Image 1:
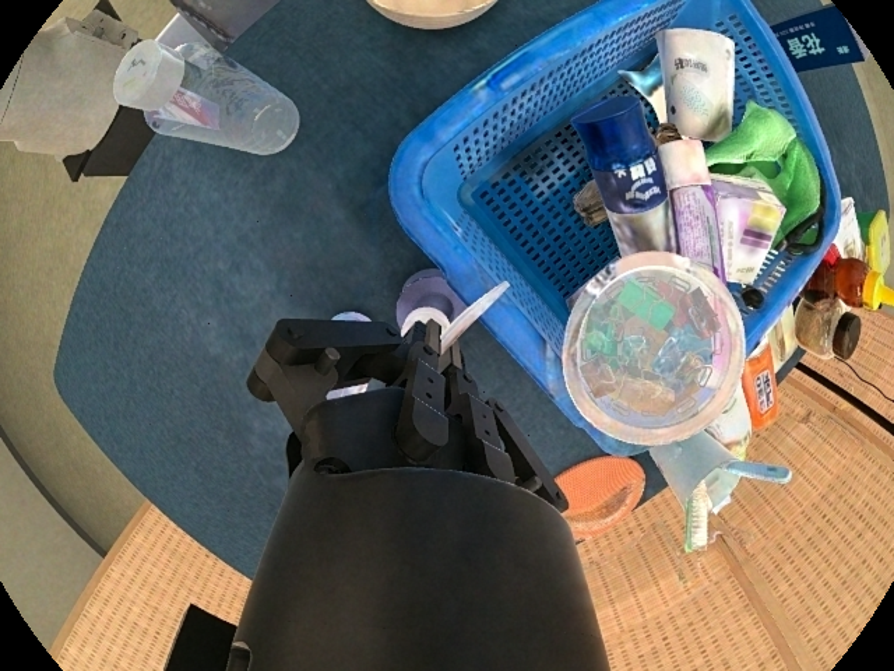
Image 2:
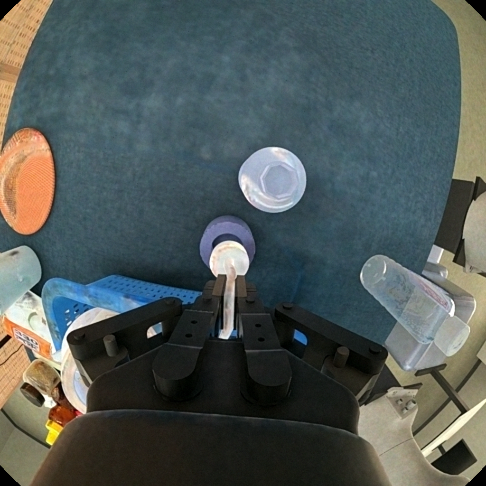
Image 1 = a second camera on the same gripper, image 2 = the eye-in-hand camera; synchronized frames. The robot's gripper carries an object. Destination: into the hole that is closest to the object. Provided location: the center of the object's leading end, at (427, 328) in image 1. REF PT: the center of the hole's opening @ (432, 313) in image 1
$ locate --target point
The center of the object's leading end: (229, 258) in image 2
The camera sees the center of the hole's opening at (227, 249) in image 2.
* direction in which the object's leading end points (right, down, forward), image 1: [0.03, -0.41, 0.91]
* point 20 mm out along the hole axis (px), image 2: (226, 256)
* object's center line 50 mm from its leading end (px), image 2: (229, 279)
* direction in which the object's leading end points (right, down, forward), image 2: [-0.06, -0.20, 0.98]
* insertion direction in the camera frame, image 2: [-0.05, -0.29, 0.95]
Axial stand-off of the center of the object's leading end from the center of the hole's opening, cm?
Hard to tell from this far: roughly 1.50 to 4.20 cm. A closer look would help.
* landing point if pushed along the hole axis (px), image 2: (229, 246)
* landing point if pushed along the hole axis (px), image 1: (427, 314)
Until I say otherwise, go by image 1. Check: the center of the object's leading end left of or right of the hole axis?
left
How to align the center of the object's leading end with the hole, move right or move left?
right
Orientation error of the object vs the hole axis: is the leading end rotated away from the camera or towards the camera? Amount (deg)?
towards, 4°
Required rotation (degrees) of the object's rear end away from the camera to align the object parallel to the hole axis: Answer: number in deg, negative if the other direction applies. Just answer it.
-4
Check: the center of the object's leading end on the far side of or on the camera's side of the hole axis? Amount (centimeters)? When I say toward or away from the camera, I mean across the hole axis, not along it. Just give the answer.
far side, 0.11 cm
